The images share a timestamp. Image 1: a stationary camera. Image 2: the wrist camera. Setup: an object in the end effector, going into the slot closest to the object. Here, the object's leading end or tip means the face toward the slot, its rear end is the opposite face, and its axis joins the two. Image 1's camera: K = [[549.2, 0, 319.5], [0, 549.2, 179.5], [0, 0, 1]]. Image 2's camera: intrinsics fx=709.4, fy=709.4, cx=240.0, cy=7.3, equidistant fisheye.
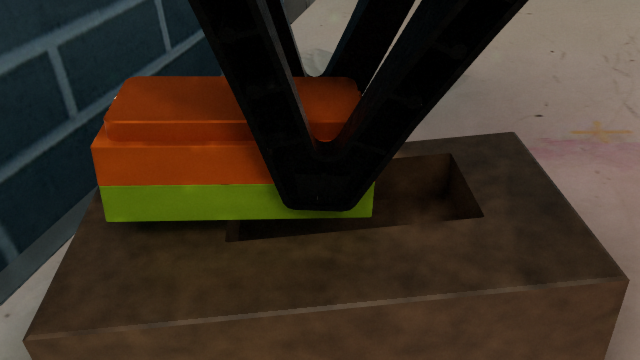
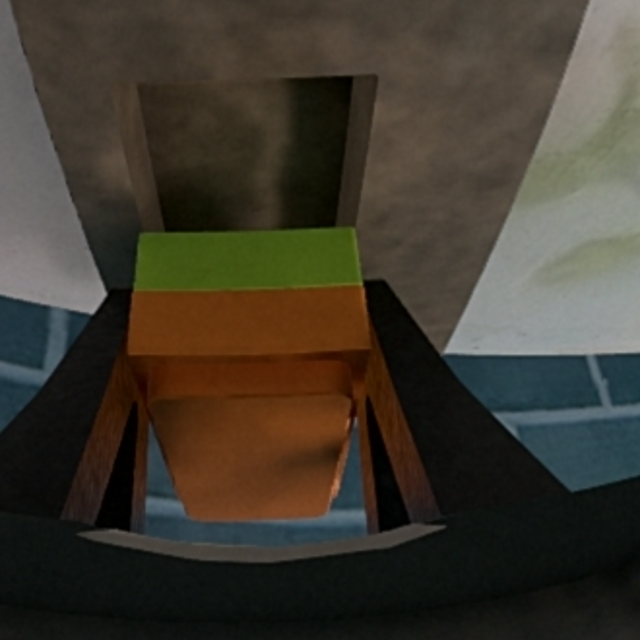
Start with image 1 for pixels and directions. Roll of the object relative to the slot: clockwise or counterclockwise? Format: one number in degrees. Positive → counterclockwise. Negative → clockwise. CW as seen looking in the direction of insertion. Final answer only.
0

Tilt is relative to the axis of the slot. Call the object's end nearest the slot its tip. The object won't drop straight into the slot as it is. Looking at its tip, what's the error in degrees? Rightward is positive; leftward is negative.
-6°

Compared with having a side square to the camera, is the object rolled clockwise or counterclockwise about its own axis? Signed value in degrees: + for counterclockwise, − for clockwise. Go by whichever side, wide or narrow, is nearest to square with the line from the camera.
-4

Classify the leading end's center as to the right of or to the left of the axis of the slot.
Left
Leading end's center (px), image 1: [244, 184]
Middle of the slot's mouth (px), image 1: [348, 193]
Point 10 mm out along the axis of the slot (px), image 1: [346, 161]
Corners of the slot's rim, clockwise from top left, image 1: [233, 173], [450, 152], [485, 217], [224, 242]
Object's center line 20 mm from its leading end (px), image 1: [240, 115]
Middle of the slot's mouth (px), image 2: [249, 232]
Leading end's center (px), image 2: [252, 342]
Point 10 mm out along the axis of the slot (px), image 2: [251, 290]
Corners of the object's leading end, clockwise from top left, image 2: [138, 232], [355, 226], [329, 410], [182, 414]
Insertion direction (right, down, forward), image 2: [-0.01, -0.63, 0.78]
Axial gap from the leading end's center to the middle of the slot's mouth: 6 mm
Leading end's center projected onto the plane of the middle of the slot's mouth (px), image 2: [251, 313]
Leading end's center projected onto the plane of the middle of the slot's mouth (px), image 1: [247, 202]
